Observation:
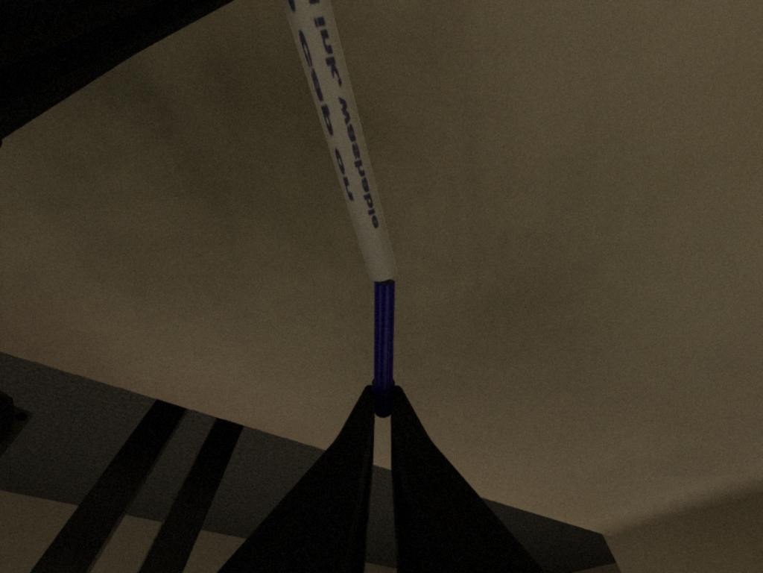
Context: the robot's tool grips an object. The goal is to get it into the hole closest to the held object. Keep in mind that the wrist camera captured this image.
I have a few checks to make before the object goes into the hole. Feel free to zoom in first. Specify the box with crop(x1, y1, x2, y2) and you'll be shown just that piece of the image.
crop(320, 230, 460, 370)
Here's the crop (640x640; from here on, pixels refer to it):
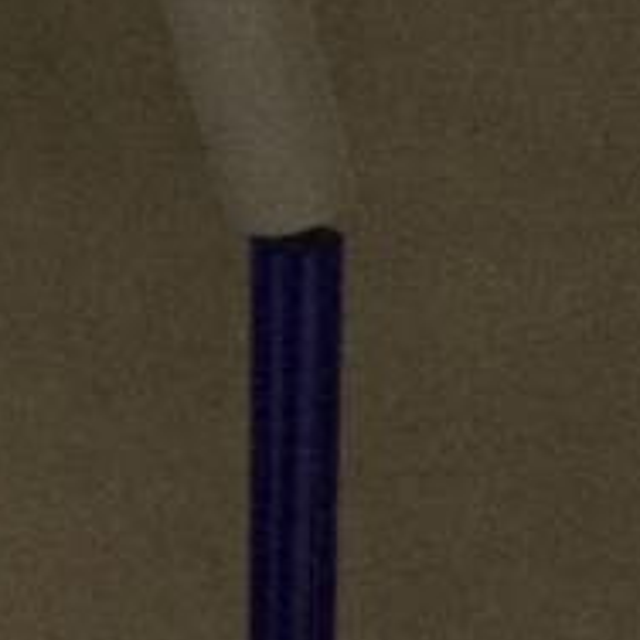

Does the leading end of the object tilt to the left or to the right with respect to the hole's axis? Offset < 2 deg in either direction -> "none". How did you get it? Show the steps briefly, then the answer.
Leading end at [296, 238]
30 mm back along its center line: [292, 626]
If it were straight, that would be at [388, 559]
The difference has a component of 107.7 px to the left
At about 13.49 px/mm, that's 107.7 / 13.49 = 8.0 mm
Its tail end leans asin(8.0 / 30) = 15° that way, so its leading end points to the right
Answer: Right

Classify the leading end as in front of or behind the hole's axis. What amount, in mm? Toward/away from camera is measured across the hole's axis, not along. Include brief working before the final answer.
Leading end at [296, 238], hole at [291, 199]
Gap along the axis ≈ 2.0 mm
Pushed straight in, it lands at [289, 212]
Its miss has a component of 12.4 px toward the viewer
Scale that way ≈ 8.1 px/mm
Offset = 12.4 / 8.1 = 1.5 mm
Answer: In front, 1.5 mm

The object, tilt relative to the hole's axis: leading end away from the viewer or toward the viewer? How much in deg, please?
Away, 10 deg

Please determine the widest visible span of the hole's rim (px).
107 px

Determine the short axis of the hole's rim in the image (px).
54 px

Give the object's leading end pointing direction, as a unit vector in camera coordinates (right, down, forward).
[0.01, -0.93, -0.38]
